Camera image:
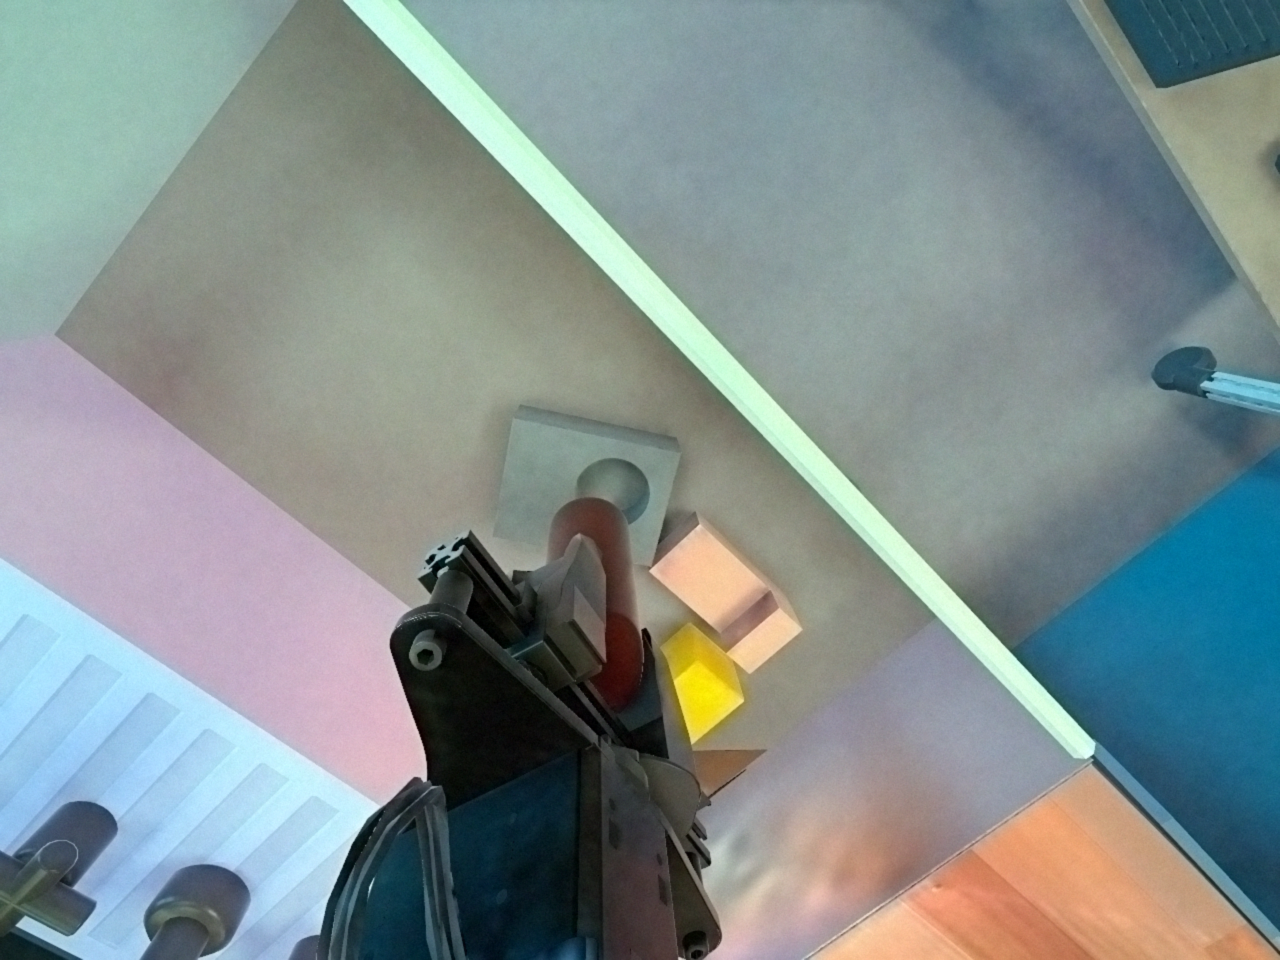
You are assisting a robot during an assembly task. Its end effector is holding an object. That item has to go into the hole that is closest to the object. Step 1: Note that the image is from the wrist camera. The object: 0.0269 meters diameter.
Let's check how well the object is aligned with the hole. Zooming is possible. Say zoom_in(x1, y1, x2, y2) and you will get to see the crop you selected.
zoom_in(490, 410, 670, 590)
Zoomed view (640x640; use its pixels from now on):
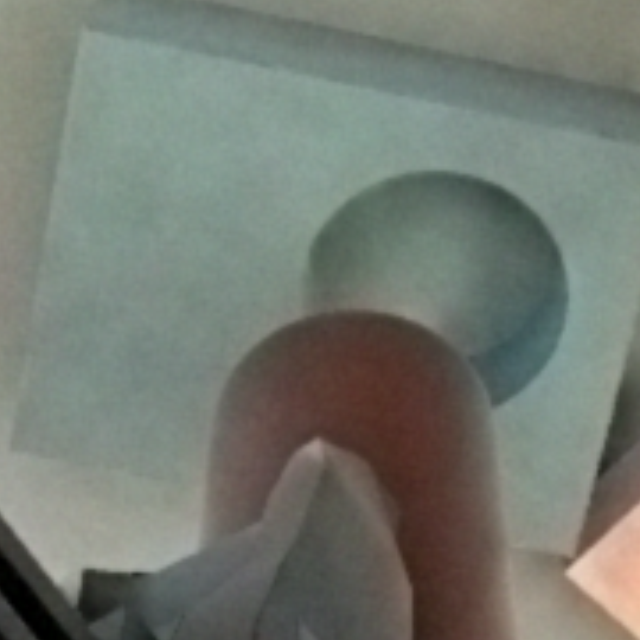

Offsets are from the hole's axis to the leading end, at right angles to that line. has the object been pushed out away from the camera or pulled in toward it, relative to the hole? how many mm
pushed out away from the camera, 4 mm

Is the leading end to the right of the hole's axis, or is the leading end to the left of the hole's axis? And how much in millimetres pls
left, 8 mm

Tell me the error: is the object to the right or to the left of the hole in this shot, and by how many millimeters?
To the left, 8 millimeters
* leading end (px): (353, 433)
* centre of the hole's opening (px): (434, 298)
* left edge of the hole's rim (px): (300, 294)
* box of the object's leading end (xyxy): [212, 306, 493, 555]
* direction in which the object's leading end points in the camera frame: [-0.07, -0.40, 0.92]
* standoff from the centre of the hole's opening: 26 mm
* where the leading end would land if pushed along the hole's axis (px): (360, 332)
